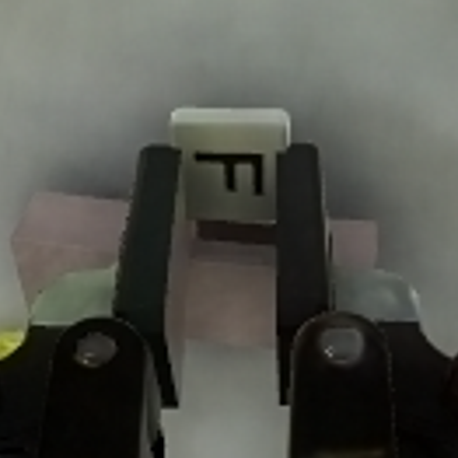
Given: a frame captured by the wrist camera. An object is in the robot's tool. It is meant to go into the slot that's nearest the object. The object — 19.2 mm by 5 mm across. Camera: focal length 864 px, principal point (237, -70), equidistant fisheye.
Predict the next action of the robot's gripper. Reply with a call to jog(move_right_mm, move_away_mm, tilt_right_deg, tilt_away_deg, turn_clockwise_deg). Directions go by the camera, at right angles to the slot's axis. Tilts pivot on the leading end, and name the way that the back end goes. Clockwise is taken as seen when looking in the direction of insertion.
jog(2.4, 5.9, -1, -8, 4)
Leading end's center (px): (232, 215)
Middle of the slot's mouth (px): (246, 233)
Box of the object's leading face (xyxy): [175, 206, 289, 225]
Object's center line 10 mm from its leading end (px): (230, 164)
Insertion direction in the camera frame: [0.03, 0.93, 0.37]
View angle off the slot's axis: 48°
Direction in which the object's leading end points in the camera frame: [0.03, 0.97, 0.23]
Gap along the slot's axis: 9.4 mm
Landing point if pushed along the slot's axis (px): (234, 255)
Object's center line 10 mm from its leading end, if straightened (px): (230, 169)
